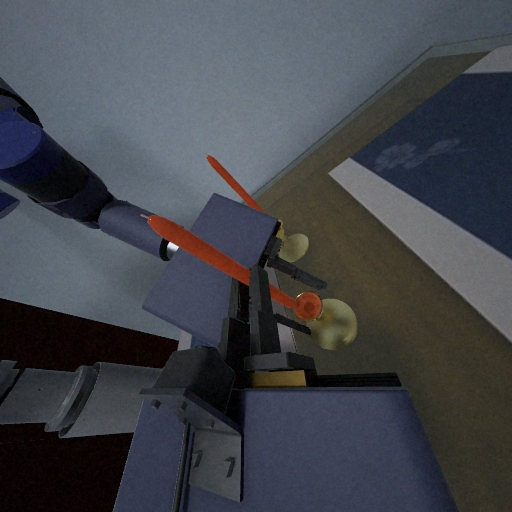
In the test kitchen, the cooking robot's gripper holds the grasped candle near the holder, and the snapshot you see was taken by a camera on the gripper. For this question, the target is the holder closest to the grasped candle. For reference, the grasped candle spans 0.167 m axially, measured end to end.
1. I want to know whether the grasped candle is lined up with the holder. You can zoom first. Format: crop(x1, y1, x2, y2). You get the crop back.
crop(260, 260, 360, 360)
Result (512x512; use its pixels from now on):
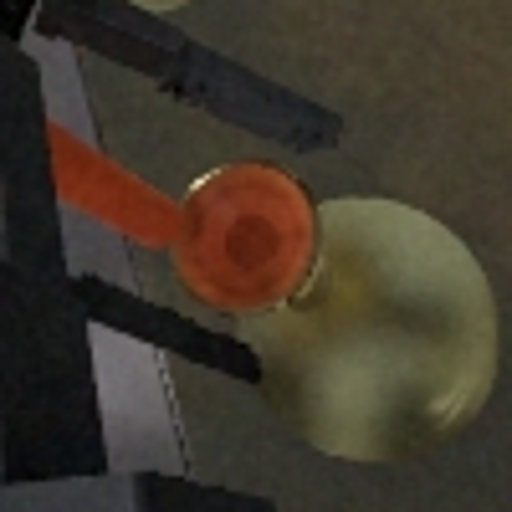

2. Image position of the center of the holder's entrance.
(240, 234)

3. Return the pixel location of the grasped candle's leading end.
(159, 223)

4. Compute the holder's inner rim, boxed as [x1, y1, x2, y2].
[176, 167, 309, 305]

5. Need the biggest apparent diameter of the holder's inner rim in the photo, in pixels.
142

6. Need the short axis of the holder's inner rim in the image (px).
129

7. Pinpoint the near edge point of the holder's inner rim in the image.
(297, 272)

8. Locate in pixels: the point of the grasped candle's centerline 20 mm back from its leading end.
(118, 198)

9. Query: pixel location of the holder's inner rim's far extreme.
(189, 199)

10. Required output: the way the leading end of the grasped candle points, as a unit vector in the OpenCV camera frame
[0.56, 0.44, 0.70]

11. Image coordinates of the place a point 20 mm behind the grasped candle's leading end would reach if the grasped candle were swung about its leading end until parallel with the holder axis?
(111, 190)

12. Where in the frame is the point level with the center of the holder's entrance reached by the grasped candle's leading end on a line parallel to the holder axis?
(179, 236)

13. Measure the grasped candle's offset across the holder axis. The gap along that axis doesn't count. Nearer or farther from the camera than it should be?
farther

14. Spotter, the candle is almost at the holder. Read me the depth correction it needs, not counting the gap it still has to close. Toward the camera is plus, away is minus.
+12.2 mm

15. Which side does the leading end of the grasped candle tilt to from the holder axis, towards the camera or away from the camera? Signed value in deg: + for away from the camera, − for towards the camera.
+8

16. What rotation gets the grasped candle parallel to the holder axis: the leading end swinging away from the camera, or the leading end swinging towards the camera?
towards
